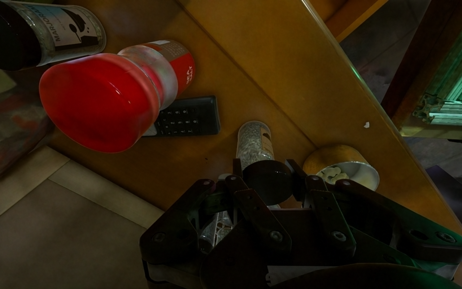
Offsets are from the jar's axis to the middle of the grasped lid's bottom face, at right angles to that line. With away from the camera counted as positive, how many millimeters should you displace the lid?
15.4 mm
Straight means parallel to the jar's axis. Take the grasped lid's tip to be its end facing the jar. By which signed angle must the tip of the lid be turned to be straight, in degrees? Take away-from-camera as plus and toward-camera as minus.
+4°
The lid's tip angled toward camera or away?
toward
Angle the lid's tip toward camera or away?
away
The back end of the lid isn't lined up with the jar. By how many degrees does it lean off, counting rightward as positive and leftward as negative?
+4°
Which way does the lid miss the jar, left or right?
right
